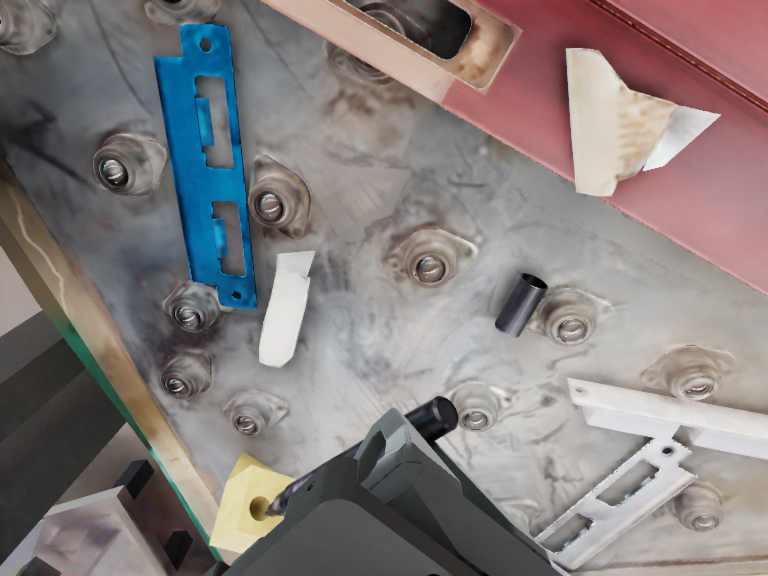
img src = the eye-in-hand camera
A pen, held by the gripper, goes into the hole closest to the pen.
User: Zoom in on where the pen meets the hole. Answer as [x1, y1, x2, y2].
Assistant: [200, 470, 300, 570]
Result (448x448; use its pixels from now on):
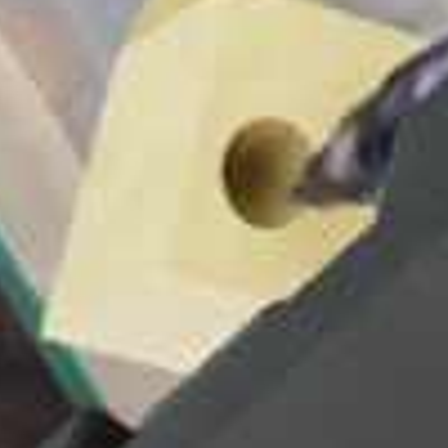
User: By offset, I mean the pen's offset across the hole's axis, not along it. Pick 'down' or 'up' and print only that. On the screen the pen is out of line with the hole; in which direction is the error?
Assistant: down
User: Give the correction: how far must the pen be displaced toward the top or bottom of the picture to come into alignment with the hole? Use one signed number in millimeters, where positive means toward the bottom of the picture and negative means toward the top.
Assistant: -4 mm
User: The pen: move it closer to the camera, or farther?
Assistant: Farther
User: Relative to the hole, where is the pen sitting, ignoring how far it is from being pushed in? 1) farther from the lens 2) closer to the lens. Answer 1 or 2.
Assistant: 2
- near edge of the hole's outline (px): (224, 196)
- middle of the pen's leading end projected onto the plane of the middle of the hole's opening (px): (243, 226)
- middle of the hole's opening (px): (269, 172)
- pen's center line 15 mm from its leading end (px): (359, 162)
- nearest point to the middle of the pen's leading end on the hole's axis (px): (322, 143)
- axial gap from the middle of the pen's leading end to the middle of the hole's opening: 0.014 m
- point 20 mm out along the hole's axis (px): (344, 131)
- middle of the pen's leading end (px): (296, 198)
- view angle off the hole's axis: 29°
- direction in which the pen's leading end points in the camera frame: [-0.64, 0.54, 0.54]
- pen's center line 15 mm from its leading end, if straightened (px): (355, 166)
